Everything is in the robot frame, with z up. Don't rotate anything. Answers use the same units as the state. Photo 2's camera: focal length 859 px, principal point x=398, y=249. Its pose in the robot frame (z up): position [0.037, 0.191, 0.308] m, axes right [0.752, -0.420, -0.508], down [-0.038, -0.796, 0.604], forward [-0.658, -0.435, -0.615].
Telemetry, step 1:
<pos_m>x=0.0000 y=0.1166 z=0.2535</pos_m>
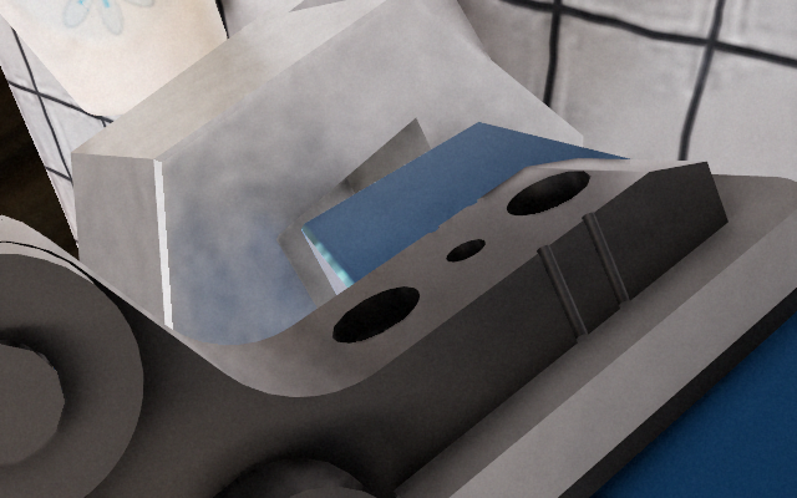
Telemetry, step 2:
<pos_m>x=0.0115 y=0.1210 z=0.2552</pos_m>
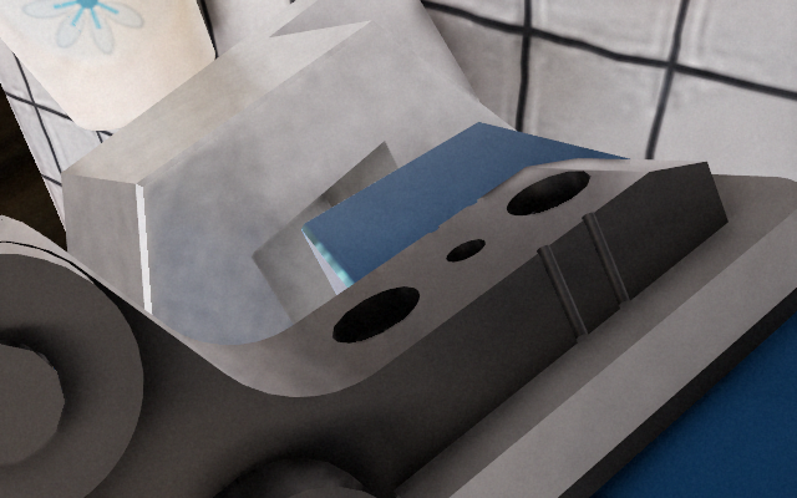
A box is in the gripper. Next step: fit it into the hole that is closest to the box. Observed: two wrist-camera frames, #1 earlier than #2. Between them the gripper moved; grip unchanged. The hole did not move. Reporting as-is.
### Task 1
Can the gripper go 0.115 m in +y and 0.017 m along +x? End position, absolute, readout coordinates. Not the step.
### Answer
x=0.0285 y=0.2360 z=0.2552
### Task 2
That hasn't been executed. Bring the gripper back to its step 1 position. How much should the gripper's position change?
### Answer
x=-0.0115 y=-0.0044 z=-0.0017
